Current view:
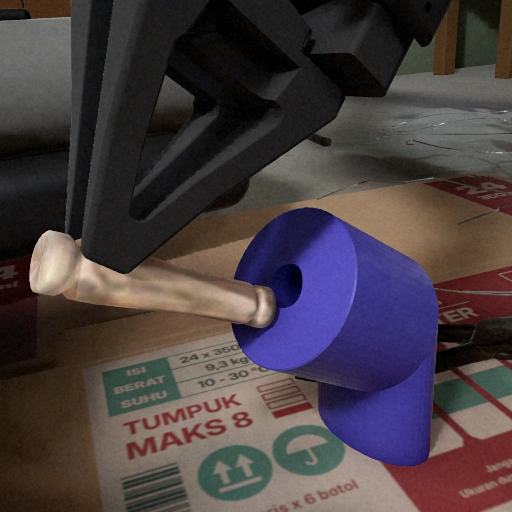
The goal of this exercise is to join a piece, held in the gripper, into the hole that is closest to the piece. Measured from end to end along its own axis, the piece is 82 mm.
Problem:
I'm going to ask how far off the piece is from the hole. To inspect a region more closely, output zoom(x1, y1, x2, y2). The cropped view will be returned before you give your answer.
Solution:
zoom(140, 190, 360, 410)
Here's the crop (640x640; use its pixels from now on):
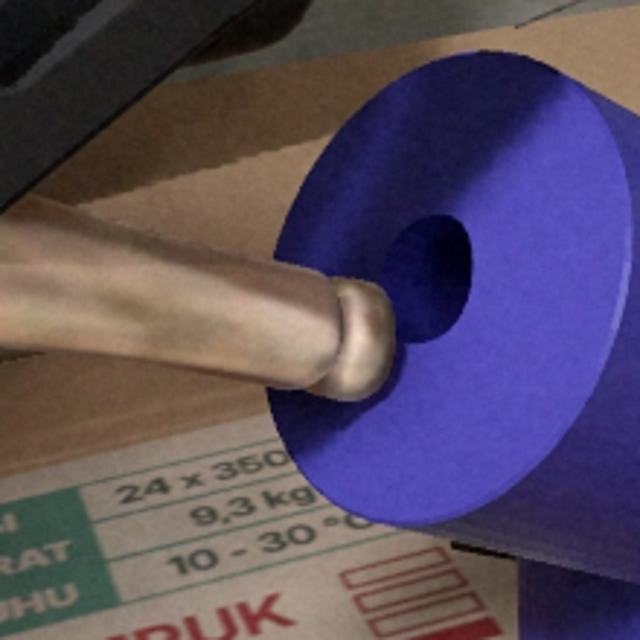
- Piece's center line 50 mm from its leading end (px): [14, 269]
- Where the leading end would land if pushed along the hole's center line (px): [371, 346]
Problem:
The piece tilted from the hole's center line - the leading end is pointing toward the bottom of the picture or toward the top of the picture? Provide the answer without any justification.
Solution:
Up
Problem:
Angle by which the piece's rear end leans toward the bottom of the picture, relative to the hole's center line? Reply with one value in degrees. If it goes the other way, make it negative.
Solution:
5
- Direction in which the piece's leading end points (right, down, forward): [0.72, 0.21, 0.66]
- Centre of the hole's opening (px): [425, 278]
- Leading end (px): [359, 342]
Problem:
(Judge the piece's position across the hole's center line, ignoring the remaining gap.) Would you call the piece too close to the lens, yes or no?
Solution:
No
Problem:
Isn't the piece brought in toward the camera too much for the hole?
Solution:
No
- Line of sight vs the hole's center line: 45 degrees
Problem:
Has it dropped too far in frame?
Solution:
Yes
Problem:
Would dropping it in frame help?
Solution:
No
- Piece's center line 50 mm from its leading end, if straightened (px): [25, 230]
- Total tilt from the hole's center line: 5 degrees
